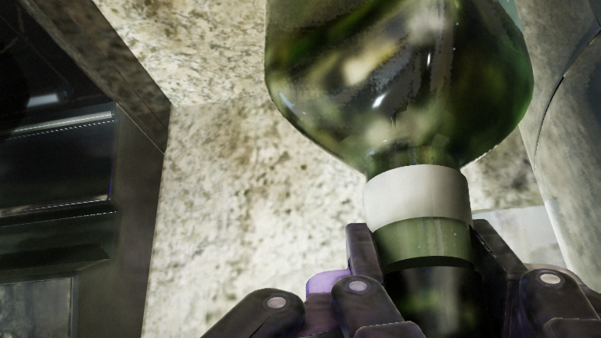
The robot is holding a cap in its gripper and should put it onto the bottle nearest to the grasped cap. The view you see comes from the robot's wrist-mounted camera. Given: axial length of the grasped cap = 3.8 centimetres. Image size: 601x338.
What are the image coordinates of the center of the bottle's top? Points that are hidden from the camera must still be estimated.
(424, 272)

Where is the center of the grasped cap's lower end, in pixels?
(425, 282)

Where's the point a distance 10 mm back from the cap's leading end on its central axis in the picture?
(429, 318)

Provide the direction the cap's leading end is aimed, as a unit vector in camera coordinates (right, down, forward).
[-0.02, -0.89, 0.45]

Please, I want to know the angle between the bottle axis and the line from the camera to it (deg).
72°

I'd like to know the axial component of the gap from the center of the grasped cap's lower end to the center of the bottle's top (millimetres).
2.6 mm

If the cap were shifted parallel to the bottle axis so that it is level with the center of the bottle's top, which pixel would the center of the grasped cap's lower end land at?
(424, 273)

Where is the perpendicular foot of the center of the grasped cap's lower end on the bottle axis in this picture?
(426, 281)

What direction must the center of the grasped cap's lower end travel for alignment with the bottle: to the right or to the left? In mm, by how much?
right, 0.3 mm

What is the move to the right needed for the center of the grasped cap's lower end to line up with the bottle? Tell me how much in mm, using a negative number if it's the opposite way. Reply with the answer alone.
+0.3

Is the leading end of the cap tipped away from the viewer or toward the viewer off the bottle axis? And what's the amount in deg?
toward, 2°

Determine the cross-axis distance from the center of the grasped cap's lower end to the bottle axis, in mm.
0.5 mm
